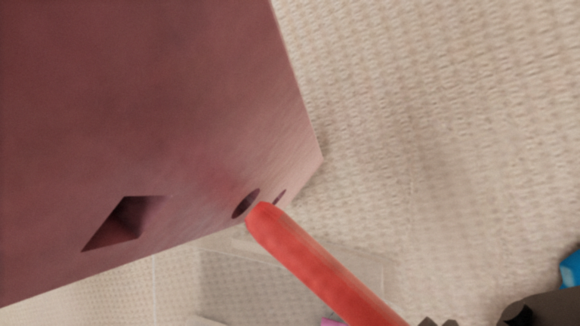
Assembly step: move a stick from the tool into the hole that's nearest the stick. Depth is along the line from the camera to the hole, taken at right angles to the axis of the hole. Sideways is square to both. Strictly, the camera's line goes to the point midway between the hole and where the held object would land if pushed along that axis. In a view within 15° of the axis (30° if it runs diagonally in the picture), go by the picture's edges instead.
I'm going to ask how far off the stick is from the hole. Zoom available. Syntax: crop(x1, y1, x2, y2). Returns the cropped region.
crop(180, 140, 350, 310)
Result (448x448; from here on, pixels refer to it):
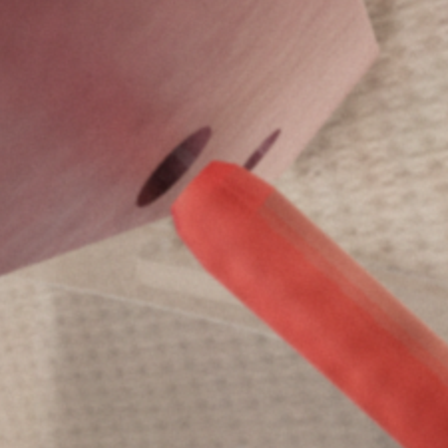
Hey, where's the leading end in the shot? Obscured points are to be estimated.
(192, 183)
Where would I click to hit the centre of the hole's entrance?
(175, 166)
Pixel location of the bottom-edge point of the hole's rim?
(138, 207)
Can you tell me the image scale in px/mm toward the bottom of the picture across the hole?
6.9
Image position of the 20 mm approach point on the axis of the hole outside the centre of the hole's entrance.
(276, 258)
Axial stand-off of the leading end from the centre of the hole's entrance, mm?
4.4 mm
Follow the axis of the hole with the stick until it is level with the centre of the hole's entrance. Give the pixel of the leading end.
(170, 163)
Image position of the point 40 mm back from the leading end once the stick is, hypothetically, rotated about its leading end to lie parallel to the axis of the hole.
(416, 388)
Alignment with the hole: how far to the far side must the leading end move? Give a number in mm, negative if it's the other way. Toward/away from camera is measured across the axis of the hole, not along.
3.5
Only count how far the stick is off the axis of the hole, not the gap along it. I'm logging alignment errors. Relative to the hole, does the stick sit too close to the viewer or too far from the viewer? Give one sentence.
It sits too close to the viewer.
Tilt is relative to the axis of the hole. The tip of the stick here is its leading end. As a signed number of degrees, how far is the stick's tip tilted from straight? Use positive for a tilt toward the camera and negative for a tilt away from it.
+7°
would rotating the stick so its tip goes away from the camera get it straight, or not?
yes
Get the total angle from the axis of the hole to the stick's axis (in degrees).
7°
